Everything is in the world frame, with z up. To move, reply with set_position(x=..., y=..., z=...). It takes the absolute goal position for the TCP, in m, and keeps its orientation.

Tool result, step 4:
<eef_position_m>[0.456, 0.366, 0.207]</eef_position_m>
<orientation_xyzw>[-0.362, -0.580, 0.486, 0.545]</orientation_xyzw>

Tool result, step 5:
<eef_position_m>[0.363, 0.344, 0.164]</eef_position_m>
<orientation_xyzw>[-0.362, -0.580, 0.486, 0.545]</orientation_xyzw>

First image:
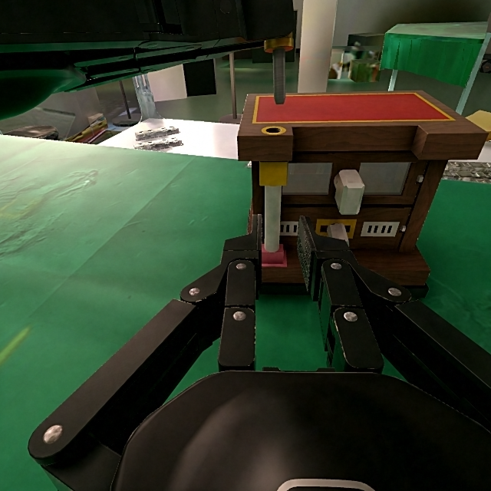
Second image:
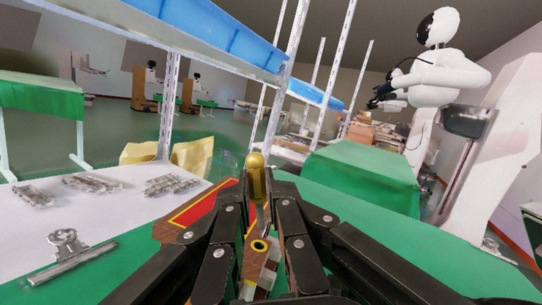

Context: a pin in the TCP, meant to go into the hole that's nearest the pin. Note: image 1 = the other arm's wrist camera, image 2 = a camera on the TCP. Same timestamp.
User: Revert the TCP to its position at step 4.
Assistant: set_position(x=0.456, y=0.366, z=0.207)
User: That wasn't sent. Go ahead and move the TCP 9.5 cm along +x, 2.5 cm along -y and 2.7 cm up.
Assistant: set_position(x=0.458, y=0.319, z=0.191)
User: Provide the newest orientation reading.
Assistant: [-0.362, -0.580, 0.486, 0.545]
